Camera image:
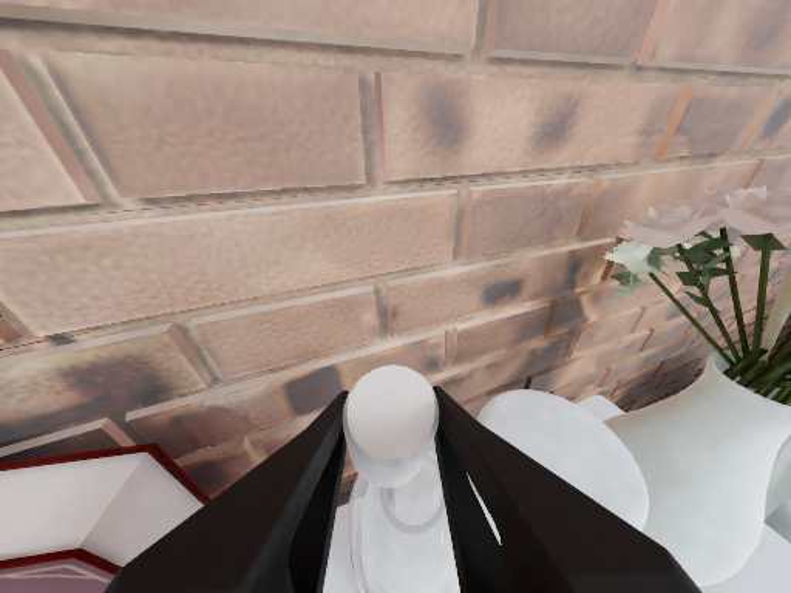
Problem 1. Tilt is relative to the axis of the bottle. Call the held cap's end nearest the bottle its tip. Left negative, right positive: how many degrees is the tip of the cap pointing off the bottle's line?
-4°
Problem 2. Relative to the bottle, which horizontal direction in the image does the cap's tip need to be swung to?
Right
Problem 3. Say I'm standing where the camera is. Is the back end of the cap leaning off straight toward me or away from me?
Toward
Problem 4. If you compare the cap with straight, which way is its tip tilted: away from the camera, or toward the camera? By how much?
Away from the camera, 11 degrees
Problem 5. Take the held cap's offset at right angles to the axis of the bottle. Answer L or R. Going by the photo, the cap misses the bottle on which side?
L
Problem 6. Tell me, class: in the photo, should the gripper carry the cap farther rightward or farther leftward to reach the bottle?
It should carry it farther rightward.
